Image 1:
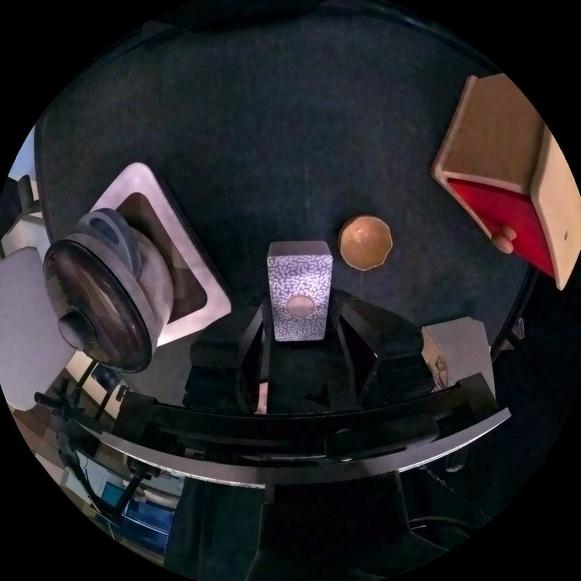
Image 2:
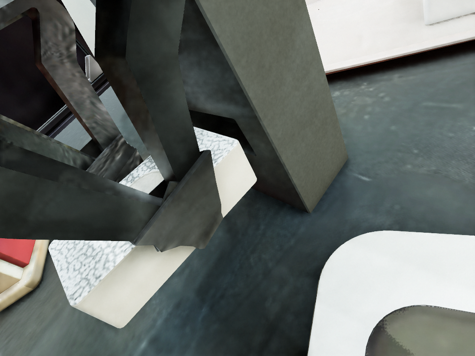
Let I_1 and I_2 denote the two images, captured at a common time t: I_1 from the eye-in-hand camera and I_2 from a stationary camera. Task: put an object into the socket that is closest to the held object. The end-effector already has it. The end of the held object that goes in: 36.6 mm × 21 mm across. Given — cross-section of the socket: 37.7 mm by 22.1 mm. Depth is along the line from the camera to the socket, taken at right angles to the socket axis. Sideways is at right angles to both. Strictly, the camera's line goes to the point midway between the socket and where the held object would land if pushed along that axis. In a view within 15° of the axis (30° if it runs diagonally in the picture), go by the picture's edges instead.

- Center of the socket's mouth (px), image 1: (312, 338)
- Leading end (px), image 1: (299, 330)
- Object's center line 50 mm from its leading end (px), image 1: (299, 277)
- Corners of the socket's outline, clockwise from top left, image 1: (288, 330), (332, 328), (337, 346), (288, 349)
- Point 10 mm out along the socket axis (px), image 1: (312, 329)
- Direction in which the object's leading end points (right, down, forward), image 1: [0.02, 0.80, 0.60]
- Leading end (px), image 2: (221, 150)
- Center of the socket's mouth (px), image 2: (218, 131)
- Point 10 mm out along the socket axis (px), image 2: (204, 147)
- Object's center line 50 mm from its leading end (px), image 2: (127, 239)
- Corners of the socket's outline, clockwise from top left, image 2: (182, 108), (234, 118), (257, 156), (206, 140)
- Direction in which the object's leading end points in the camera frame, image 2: [0.65, -0.68, 0.33]
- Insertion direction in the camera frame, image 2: [0.60, -0.75, 0.27]
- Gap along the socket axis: 8.3 mm
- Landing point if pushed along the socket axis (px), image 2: (233, 135)
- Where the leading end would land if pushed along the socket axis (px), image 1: (299, 338)

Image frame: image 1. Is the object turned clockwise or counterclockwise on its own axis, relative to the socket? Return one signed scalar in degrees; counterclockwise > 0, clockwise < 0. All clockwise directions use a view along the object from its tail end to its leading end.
-1

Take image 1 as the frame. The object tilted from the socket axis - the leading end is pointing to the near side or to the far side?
Far side

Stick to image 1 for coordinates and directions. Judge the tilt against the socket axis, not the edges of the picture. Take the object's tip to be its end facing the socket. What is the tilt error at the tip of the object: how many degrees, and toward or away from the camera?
6° away from the camera

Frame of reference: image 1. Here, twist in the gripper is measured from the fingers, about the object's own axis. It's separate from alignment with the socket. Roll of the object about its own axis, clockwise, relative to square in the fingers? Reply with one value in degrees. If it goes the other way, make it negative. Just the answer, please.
0

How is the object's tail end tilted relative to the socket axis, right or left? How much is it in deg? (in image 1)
Right, 1°

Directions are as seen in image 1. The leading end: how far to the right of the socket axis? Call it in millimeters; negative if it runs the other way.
-10.2

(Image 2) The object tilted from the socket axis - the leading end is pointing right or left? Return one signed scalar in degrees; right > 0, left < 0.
5

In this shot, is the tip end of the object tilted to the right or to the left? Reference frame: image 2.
It's tilted to the right.
